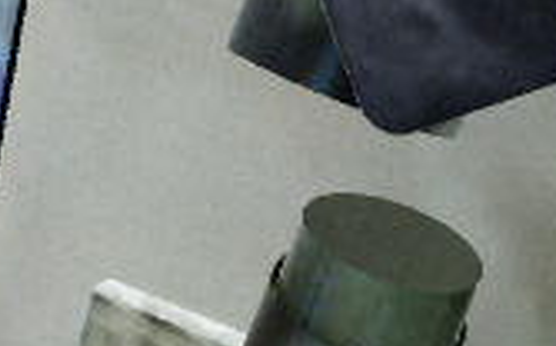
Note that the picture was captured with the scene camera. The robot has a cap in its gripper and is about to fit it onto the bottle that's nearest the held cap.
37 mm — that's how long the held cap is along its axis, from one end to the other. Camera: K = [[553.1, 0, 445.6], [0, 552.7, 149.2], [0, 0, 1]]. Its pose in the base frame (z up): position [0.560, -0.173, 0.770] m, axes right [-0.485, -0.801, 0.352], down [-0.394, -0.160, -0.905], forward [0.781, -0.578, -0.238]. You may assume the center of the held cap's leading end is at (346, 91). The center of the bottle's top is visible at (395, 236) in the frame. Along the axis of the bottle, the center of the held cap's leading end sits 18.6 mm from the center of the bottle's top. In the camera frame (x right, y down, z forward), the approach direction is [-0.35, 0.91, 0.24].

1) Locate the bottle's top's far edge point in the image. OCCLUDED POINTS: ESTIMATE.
(401, 203)
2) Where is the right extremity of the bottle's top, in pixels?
(484, 266)
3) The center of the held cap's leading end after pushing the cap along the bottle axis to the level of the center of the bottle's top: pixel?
(304, 218)
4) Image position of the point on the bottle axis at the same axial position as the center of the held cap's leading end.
(440, 119)
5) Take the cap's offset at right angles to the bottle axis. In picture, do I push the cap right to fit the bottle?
Yes
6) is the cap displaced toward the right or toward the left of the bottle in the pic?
toward the left
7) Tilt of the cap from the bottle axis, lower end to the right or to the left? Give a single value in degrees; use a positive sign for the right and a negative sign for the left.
-2.5
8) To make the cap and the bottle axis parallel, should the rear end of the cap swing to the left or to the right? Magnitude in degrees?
Left, 2.5 degrees
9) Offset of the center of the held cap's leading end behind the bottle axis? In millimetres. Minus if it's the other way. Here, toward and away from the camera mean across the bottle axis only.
-3.9
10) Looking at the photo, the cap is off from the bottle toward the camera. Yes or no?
Yes
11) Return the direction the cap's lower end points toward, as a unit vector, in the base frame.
[-0.09, 0.10, -0.99]
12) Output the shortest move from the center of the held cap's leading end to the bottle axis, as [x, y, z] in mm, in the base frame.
[-3.1, -13.1, 0.0]
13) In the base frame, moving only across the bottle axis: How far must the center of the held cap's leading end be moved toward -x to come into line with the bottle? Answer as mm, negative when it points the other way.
3.1
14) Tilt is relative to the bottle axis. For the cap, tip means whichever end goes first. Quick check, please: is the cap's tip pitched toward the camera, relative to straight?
Yes
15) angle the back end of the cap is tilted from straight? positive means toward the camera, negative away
-7.3°
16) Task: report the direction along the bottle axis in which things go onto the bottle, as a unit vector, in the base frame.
[0.00, 0.00, -1.00]
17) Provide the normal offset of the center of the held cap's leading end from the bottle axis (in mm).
13.4 mm
